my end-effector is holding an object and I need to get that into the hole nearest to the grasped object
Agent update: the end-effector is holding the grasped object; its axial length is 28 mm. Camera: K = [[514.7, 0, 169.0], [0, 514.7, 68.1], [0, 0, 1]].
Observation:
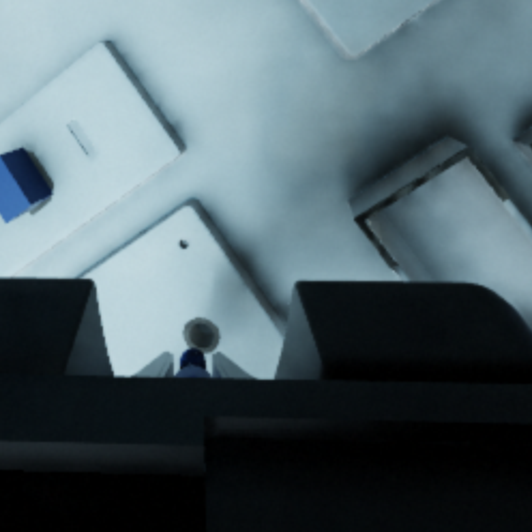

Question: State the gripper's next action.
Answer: Swing the object's rear end 7 degrees to the left and 14 degrees further from the camera, pivoting on its leading end. Then push it straight in.
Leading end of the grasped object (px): (192, 361)
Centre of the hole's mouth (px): (201, 335)
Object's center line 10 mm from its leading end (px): (192, 374)
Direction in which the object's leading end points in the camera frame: [0.05, 0.17, 0.98]
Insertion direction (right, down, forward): [0.25, -0.02, 0.97]
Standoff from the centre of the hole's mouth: 15.1 mm
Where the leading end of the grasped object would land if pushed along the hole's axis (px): (201, 336)
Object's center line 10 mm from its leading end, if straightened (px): (185, 380)
